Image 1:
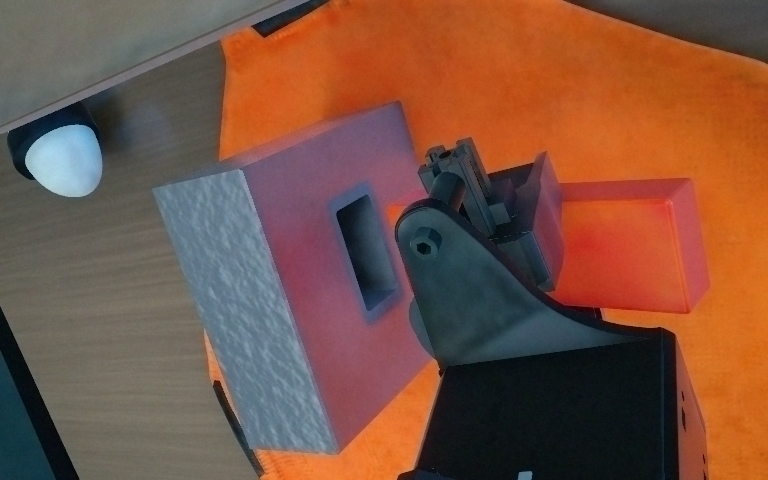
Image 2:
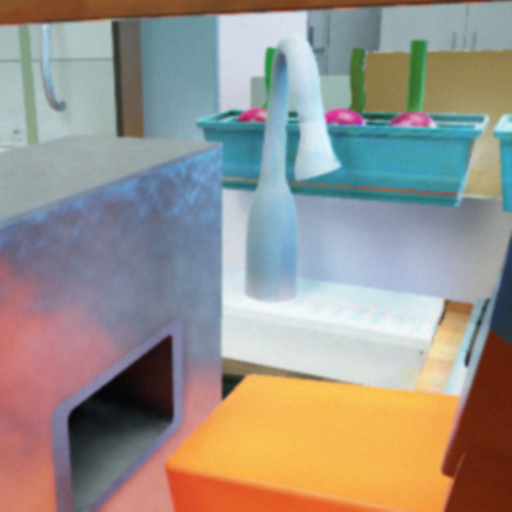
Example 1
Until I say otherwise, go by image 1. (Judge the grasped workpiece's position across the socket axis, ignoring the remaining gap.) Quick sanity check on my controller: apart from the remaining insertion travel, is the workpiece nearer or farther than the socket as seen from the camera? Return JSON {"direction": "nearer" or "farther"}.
{"direction": "farther"}

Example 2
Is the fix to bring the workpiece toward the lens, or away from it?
Toward the lens, 2.0 mm.

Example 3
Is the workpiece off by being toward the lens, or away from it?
Away from the lens, 2.0 mm.

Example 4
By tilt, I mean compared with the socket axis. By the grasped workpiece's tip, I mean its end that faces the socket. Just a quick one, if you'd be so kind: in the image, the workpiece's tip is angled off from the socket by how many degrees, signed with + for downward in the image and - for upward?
-6°

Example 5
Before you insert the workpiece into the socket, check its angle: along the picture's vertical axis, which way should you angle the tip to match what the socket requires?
Down

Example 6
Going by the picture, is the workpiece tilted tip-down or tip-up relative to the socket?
tip-up

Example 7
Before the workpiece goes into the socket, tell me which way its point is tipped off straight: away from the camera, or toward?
Away

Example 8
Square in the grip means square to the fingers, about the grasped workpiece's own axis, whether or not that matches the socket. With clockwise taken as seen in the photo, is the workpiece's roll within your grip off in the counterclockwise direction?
No

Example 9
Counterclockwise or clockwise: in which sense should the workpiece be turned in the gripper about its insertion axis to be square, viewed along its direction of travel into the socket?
Counterclockwise

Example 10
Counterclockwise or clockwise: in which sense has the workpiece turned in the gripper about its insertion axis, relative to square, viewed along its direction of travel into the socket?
Clockwise

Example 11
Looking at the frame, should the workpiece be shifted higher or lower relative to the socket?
Lower

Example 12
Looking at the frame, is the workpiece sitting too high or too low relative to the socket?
Too high

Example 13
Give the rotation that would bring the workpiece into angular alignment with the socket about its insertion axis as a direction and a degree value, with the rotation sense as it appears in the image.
clockwise 3 deg
